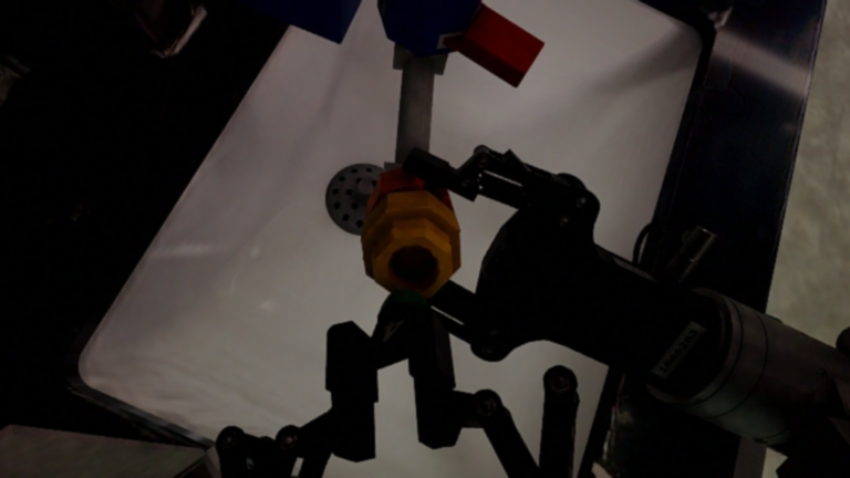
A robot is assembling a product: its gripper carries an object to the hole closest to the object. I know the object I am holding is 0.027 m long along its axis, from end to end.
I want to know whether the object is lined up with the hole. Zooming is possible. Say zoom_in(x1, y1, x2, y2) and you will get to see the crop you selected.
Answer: zoom_in(280, 200, 480, 400)
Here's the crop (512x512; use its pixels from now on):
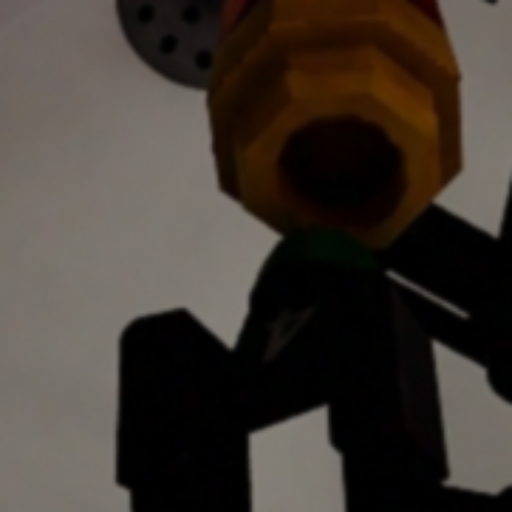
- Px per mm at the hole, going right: 7.4
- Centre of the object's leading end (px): x=325, y=276
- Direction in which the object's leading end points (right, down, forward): [0.11, -0.33, 0.94]
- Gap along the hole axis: 9.4 mm
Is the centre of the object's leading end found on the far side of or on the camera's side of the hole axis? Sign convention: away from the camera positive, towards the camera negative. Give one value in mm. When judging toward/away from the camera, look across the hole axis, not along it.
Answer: 9.7
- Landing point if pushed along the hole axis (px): x=324, y=237
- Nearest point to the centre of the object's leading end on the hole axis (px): x=340, y=212
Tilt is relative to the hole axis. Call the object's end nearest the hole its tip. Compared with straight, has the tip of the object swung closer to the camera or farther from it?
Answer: farther
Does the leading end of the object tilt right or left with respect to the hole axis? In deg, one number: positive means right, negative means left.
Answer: 9
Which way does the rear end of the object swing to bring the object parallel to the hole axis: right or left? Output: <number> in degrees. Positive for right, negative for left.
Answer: 9
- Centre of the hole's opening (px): x=338, y=176
